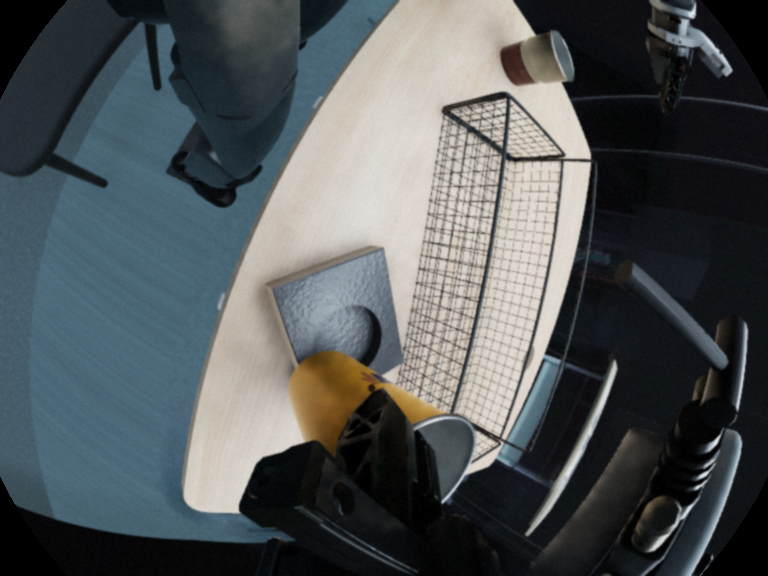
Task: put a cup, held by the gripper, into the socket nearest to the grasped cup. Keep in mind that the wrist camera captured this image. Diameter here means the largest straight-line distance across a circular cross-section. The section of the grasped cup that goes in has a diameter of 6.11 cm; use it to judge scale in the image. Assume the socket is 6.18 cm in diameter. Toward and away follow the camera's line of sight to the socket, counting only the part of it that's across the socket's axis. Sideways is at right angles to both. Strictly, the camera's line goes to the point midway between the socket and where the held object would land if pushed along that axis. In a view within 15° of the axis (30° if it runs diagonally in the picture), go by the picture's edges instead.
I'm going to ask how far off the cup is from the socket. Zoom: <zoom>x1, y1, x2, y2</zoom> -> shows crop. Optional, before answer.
<zoom>200, 240, 470, 510</zoom>
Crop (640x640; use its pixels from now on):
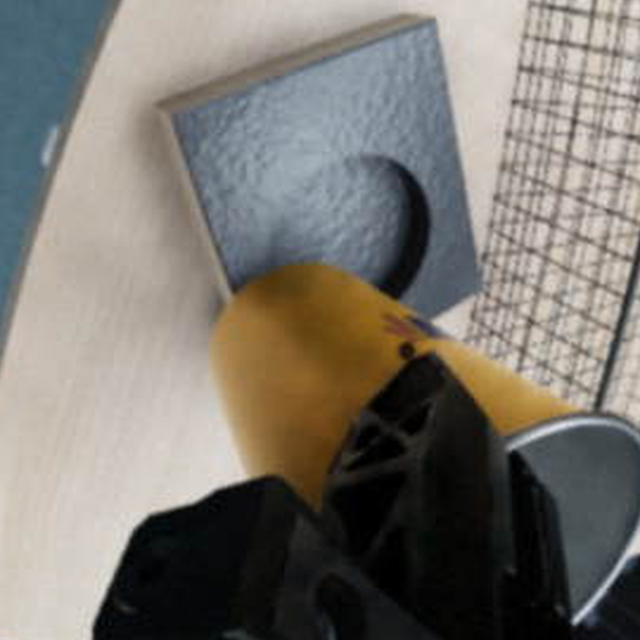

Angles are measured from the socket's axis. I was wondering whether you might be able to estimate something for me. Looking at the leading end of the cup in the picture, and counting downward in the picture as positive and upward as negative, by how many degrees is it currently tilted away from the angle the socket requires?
-3°

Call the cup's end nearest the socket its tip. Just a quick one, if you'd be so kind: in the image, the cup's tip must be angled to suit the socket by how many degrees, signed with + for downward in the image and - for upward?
+3°

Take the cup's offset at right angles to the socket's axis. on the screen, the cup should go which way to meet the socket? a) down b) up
b

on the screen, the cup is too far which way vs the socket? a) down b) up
a

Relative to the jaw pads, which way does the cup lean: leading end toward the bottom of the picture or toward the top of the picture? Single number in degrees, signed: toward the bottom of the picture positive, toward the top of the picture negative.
-10

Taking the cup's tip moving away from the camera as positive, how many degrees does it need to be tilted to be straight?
-4°
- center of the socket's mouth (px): (353, 246)
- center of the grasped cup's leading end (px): (295, 344)
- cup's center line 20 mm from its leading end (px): (320, 375)
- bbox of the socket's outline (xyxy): [266, 154, 430, 331]
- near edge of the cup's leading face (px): (232, 294)
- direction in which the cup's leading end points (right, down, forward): [-0.53, -0.20, 0.82]
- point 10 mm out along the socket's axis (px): (369, 257)
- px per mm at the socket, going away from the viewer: 2.4
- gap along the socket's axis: 3.8 mm
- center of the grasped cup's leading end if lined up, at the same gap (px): (359, 250)
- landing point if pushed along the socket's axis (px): (289, 338)
